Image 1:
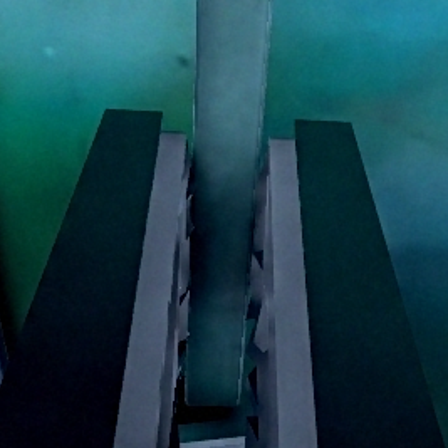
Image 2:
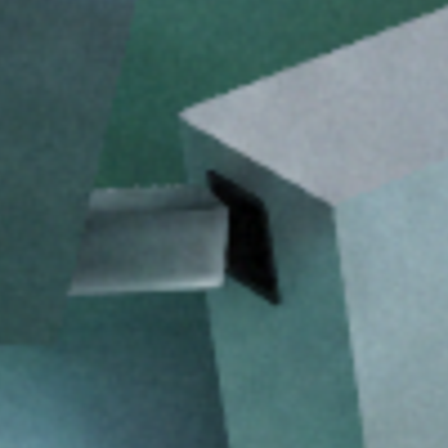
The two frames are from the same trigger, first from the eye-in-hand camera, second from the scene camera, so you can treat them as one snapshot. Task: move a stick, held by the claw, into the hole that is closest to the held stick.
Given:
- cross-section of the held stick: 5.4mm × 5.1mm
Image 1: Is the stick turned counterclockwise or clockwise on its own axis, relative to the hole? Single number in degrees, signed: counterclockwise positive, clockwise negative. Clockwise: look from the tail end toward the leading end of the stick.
+2

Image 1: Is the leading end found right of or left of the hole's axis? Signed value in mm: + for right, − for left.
+1.9

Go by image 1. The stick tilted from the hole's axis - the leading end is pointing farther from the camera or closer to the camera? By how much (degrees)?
farther, 16 deg

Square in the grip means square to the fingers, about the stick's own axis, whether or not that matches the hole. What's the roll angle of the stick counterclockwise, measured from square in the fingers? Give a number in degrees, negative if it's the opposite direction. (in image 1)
+2

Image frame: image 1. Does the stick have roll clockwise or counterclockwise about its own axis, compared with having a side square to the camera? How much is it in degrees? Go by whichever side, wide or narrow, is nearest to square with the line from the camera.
counterclockwise, 2 deg
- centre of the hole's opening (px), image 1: (194, 397)
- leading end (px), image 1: (212, 385)
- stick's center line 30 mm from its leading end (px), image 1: (227, 110)
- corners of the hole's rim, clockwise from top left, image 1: (167, 382), (225, 376), (223, 414), (161, 421)
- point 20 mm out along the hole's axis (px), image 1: (163, 203)
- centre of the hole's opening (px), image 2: (243, 237)
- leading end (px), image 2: (213, 235)
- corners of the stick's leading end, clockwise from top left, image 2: (202, 181), (232, 207), (225, 290), (195, 262)
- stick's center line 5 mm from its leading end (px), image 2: (138, 239)
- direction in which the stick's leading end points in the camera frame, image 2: [0.94, -0.08, 0.33]
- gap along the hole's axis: 1.1 mm
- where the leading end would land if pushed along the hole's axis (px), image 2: (228, 229)
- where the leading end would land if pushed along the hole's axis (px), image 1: (213, 395)

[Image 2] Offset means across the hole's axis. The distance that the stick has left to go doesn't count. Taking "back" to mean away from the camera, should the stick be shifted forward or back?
forward
